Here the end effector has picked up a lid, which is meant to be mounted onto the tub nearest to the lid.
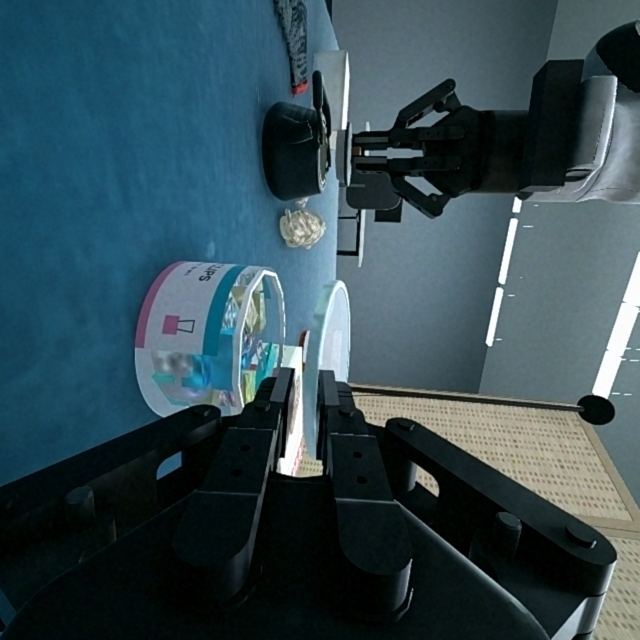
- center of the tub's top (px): [266, 348]
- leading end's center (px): [326, 367]
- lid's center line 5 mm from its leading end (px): [335, 368]
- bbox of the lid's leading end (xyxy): [302, 280, 341, 460]
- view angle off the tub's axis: 74°
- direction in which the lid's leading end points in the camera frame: [-0.97, -0.06, 0.22]
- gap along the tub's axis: 0.0386 m
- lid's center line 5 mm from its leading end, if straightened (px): [335, 368]
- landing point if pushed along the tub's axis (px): [262, 362]
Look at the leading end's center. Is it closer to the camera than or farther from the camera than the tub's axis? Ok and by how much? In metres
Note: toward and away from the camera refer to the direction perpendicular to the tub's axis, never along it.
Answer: Unclear from this view: somewhere between 0.0110 m closer and 0.0010 m closer. A closer look or another angle would help.
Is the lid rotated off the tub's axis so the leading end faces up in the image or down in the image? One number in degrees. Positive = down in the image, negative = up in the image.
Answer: -1
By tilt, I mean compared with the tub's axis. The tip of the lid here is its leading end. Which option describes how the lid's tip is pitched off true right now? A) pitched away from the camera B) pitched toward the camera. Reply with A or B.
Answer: A
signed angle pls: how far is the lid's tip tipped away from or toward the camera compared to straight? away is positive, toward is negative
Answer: +5°
